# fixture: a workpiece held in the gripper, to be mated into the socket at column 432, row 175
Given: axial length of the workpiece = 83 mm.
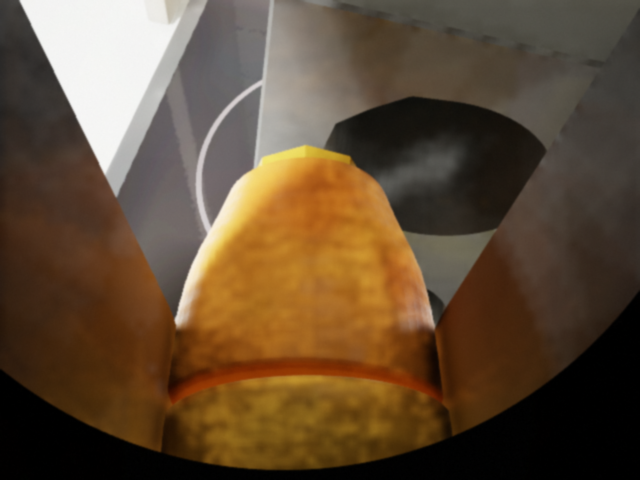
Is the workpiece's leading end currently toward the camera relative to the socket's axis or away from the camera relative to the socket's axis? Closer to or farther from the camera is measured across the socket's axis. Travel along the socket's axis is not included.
Toward
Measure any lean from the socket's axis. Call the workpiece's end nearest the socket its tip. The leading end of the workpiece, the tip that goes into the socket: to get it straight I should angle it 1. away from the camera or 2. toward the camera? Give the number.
2
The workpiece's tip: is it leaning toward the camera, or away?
away
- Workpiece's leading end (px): (307, 182)
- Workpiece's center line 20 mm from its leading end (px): (305, 292)
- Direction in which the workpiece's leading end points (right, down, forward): [0.01, -0.85, 0.53]
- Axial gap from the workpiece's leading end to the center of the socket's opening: 7 mm
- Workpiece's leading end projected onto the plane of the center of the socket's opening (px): (314, 147)
